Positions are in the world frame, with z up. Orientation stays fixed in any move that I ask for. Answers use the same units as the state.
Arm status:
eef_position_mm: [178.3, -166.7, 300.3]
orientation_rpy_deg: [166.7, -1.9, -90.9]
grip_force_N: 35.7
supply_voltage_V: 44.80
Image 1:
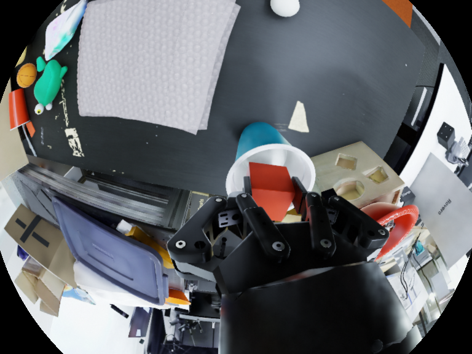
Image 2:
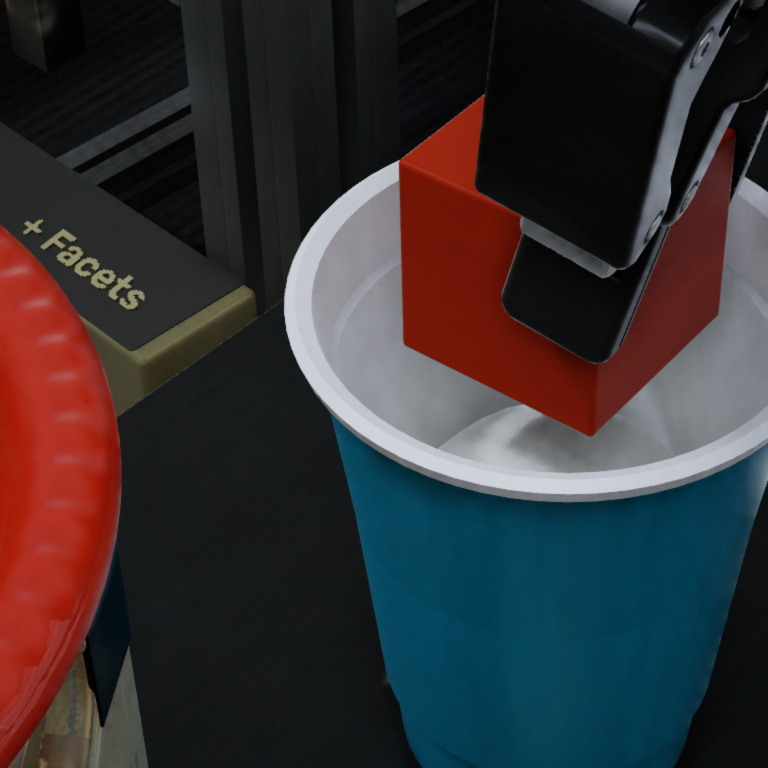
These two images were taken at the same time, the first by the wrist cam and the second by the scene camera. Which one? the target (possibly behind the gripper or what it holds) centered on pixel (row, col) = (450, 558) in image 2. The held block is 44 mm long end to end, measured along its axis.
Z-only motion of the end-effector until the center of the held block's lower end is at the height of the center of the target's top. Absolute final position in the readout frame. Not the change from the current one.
[178.3, -166.7, 276.2]
